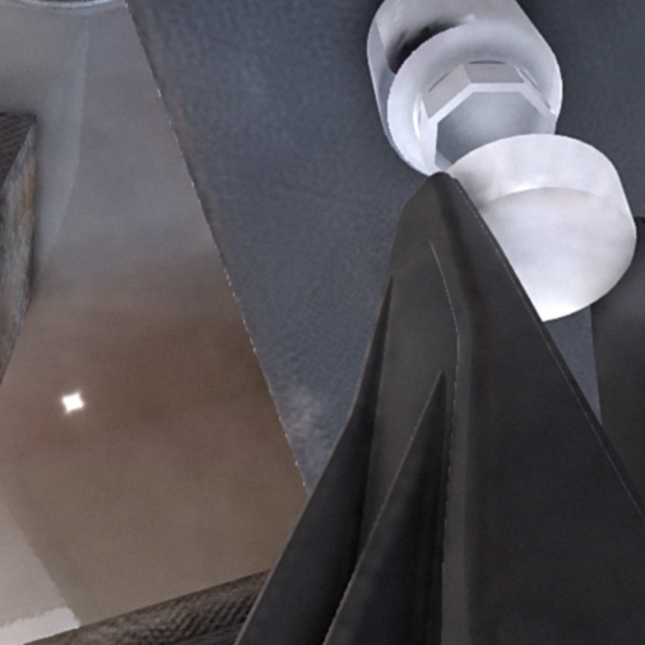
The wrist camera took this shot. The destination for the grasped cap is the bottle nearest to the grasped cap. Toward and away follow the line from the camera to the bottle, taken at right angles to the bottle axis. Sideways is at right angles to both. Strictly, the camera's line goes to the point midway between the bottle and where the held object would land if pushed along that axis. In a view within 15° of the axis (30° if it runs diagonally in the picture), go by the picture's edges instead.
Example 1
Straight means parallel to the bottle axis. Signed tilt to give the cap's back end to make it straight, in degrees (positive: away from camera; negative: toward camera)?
-10°

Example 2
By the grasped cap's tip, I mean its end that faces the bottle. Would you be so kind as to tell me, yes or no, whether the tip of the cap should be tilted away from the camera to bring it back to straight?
Yes

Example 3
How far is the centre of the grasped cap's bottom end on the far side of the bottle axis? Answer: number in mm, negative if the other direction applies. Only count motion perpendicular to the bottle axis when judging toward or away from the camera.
-1

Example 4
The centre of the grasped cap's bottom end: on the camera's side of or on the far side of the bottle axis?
camera's side

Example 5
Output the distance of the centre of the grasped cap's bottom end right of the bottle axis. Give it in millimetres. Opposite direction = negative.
+1

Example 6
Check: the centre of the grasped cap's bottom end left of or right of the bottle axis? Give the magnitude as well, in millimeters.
right, 1 mm

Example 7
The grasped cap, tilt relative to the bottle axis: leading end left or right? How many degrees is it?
right, 9°
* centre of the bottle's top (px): (491, 142)
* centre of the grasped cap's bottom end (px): (522, 200)
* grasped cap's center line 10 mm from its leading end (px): (534, 256)

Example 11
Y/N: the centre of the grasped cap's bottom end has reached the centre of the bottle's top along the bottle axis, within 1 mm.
no
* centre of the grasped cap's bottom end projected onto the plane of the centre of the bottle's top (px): (493, 136)
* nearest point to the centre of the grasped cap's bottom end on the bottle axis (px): (521, 206)
